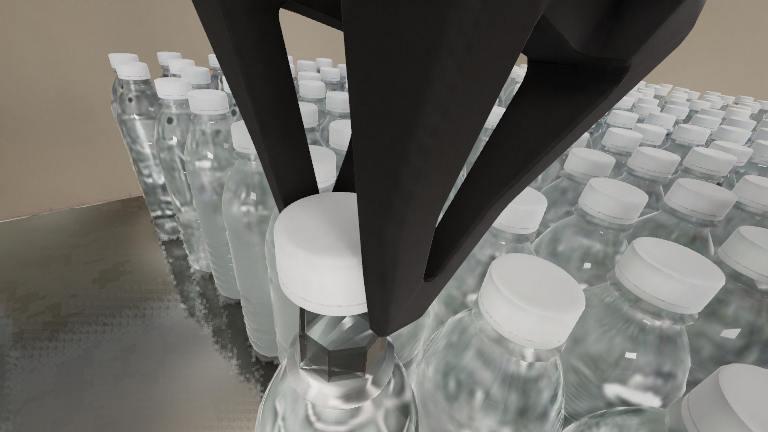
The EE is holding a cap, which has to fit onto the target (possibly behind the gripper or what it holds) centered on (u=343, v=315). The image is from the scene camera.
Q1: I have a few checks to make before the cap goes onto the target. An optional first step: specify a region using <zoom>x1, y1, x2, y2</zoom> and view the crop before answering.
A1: <zoom>230, 140, 450, 360</zoom>
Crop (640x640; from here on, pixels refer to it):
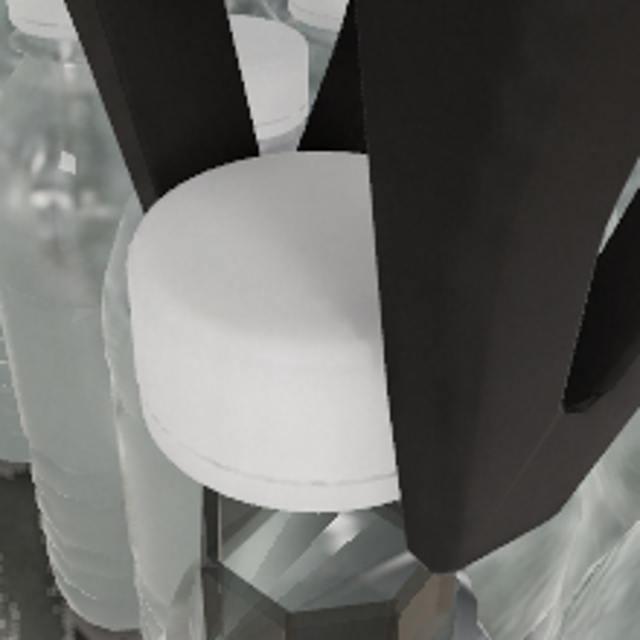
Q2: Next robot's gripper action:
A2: Shift the cap 1.7 mm toward the camera. Then slide it straight on.
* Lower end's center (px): (325, 378)
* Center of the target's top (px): (329, 510)
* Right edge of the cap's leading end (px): (497, 380)
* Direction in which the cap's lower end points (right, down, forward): [-0.09, 0.86, 0.51]
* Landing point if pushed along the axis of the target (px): (322, 495)
